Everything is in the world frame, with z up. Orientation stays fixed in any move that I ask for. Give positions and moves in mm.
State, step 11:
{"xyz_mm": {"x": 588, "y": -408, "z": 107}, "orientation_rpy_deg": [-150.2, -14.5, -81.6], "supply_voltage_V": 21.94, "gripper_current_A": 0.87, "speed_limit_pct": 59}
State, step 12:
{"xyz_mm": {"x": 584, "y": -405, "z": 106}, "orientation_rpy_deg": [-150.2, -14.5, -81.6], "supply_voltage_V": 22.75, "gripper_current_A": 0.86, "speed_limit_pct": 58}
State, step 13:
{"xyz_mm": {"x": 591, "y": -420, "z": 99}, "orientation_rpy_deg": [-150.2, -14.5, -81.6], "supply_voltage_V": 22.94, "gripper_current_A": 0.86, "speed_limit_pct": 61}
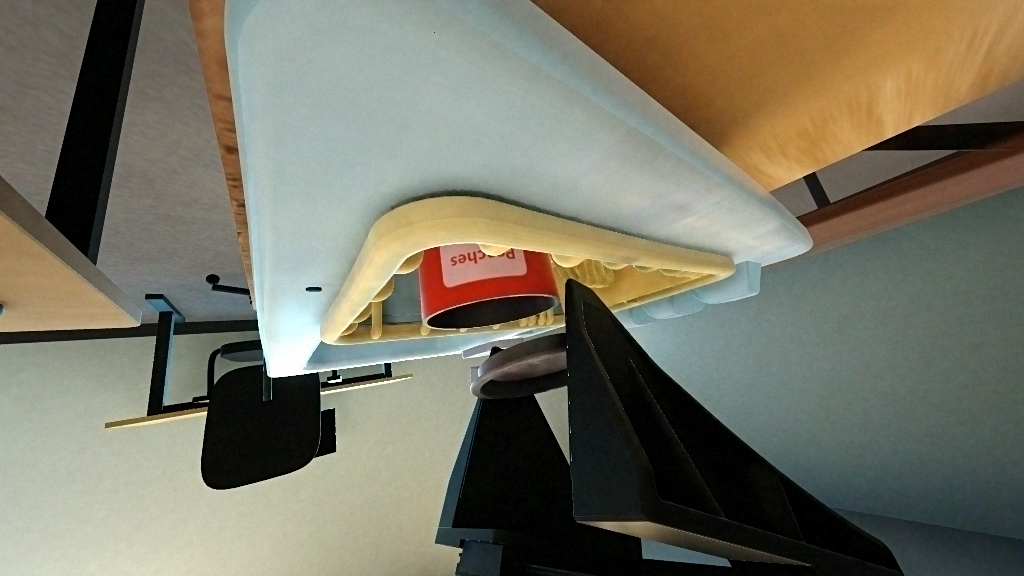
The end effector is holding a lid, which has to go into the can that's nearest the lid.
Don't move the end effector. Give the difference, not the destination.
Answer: {"x": 0, "y": 0, "z": 0}
